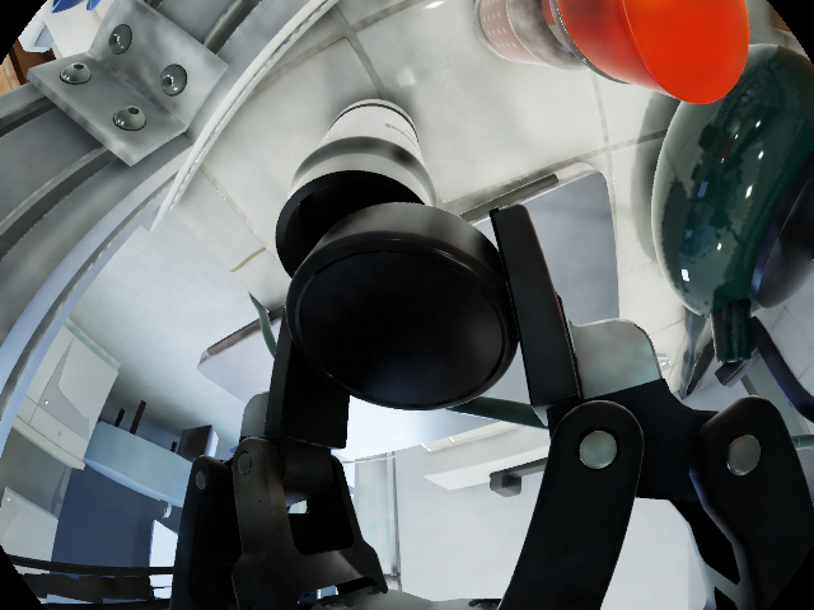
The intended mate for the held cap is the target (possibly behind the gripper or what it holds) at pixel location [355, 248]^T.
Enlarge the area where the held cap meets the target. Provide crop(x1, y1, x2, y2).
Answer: crop(230, 50, 700, 520)
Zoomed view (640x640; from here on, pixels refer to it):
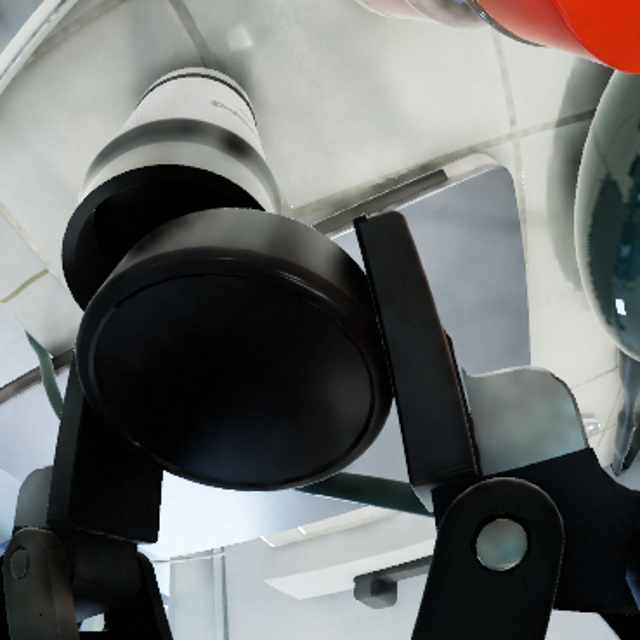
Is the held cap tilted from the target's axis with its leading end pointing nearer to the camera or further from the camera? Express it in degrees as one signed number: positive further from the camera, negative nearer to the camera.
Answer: 4
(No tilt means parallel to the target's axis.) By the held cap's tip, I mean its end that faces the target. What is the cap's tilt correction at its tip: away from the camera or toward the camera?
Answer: The tip needs 4° toward the camera.
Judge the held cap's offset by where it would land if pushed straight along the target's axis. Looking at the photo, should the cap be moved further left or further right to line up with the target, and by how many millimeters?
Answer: Further left, 12.4 mm
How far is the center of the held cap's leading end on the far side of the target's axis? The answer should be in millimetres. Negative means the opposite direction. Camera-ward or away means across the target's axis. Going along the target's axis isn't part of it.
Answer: 3.6
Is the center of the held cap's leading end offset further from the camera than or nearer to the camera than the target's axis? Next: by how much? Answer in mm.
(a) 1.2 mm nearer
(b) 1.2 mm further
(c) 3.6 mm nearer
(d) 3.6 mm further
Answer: d
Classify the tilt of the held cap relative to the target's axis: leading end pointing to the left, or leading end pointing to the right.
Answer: right
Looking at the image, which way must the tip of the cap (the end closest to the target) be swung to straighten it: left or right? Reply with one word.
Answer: left
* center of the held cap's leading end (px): [241, 341]
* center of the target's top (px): [170, 271]
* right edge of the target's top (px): [283, 276]
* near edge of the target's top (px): [170, 163]
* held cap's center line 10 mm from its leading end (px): [230, 384]
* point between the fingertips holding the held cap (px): [244, 293]
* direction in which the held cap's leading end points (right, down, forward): [0.15, -0.62, 0.77]
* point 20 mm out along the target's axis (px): [158, 349]
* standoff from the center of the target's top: 13.9 mm
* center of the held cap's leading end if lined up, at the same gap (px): [162, 321]
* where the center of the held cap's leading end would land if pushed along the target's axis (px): [238, 289]
